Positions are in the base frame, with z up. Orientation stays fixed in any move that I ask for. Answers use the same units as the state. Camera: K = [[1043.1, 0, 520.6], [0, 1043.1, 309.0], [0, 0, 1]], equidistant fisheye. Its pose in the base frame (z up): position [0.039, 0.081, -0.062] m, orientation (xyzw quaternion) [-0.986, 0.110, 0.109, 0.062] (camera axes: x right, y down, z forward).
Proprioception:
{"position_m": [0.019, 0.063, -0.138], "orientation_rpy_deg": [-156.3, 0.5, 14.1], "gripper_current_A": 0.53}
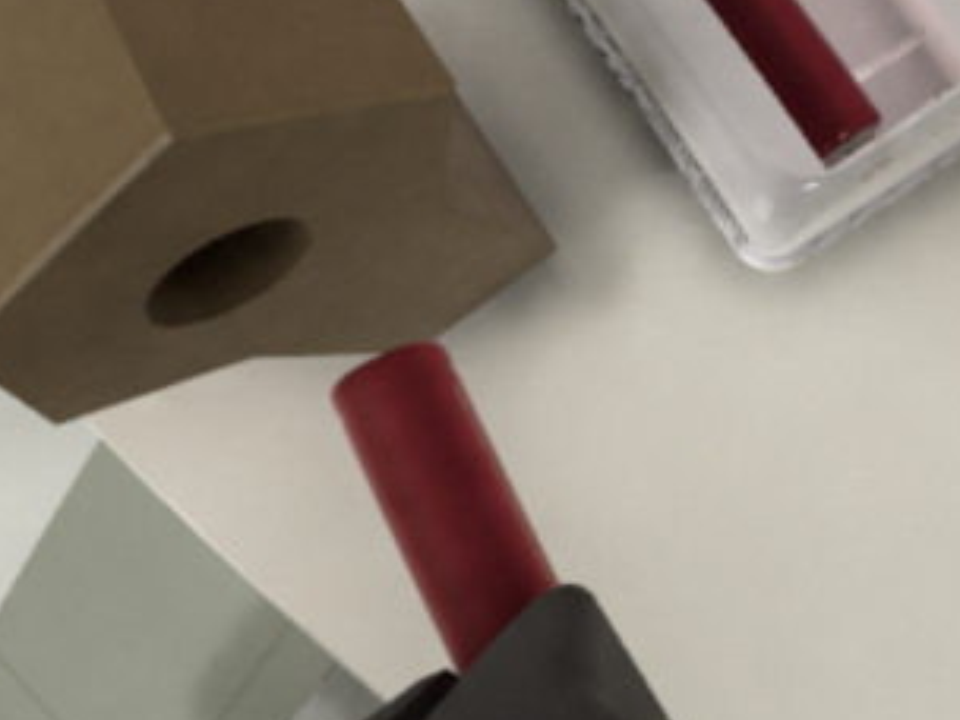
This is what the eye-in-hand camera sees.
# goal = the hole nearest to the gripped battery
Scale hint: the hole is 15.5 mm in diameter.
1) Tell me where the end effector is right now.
[0.019, 0.063, -0.138]
